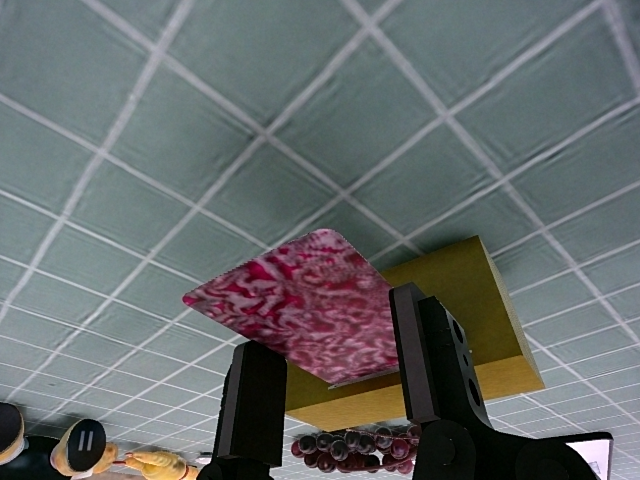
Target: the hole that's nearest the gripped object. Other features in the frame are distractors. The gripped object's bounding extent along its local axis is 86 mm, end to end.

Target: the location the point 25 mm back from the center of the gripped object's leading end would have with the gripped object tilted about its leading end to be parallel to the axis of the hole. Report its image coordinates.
(360, 346)

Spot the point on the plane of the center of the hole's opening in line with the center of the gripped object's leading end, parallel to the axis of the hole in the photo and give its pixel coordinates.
(392, 370)

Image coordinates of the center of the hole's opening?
(393, 368)

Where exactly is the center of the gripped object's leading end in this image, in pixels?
(390, 369)

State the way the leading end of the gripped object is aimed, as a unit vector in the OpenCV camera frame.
[0.58, 0.54, 0.61]

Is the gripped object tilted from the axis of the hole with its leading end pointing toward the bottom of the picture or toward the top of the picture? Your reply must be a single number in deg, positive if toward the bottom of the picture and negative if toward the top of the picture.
0

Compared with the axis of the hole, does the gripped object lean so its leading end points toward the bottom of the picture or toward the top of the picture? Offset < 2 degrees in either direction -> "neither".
neither

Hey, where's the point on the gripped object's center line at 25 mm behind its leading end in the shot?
(359, 346)

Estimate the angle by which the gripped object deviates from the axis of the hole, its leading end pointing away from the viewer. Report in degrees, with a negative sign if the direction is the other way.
0

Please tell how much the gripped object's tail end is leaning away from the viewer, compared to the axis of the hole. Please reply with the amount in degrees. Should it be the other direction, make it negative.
0
